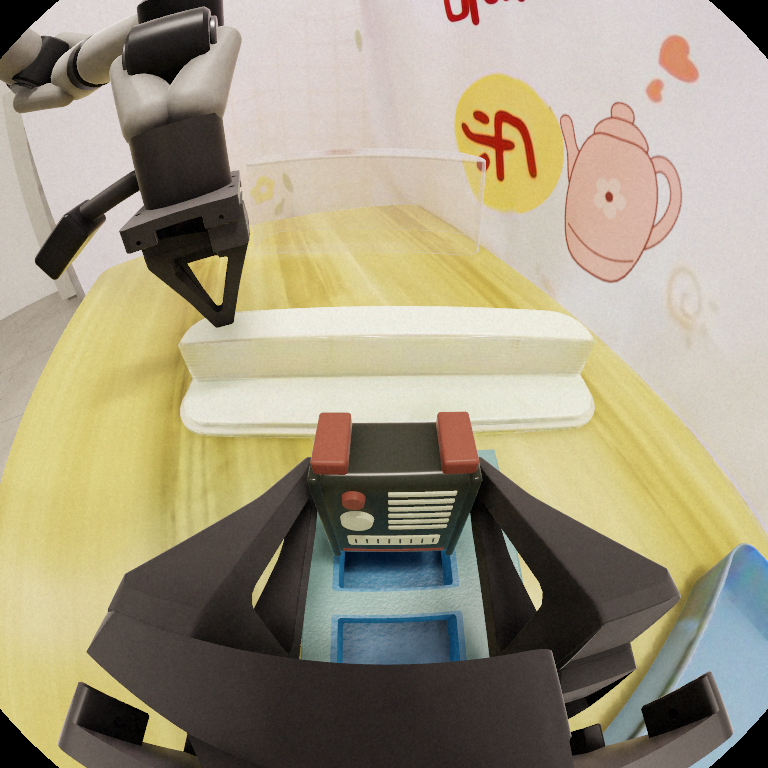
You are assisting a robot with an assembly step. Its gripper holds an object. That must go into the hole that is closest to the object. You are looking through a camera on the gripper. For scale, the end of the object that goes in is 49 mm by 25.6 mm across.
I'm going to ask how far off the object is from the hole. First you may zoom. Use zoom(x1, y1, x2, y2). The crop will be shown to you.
zoom(280, 420, 510, 650)
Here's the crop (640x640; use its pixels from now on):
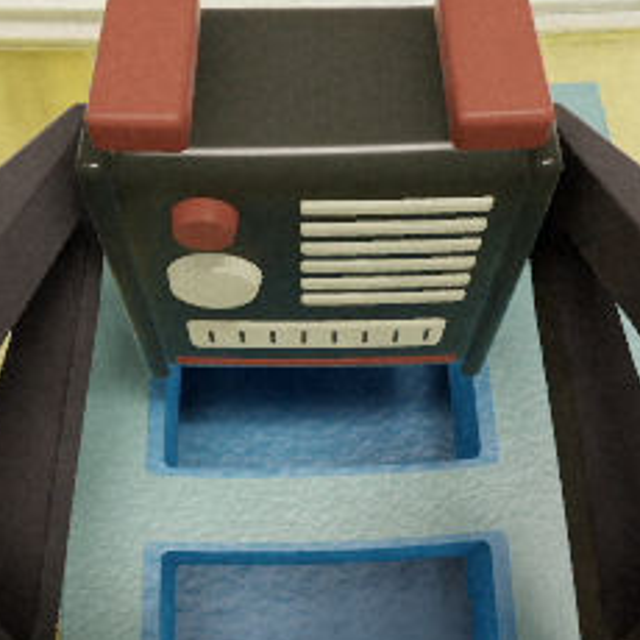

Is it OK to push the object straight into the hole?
No. Tilt the object's upper end 4 degrees closer to the camera, pivoting on its lower end. Move the object 2.3 mm right and 9.2 mm closer to the camera. Then slide it straight in.

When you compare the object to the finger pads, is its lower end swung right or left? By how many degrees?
0 degrees

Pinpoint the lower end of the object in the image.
x=314, y=311

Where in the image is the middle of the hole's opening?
x=320, y=390

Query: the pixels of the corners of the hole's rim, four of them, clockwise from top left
x=168, y=317, x=465, y=309, x=481, y=458, x=163, y=467

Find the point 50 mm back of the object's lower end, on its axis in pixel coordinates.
x=318, y=124

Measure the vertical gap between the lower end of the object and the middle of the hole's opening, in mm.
12.3 mm

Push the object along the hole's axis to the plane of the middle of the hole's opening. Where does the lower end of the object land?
x=312, y=337

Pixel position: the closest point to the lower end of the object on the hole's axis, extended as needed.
x=323, y=368
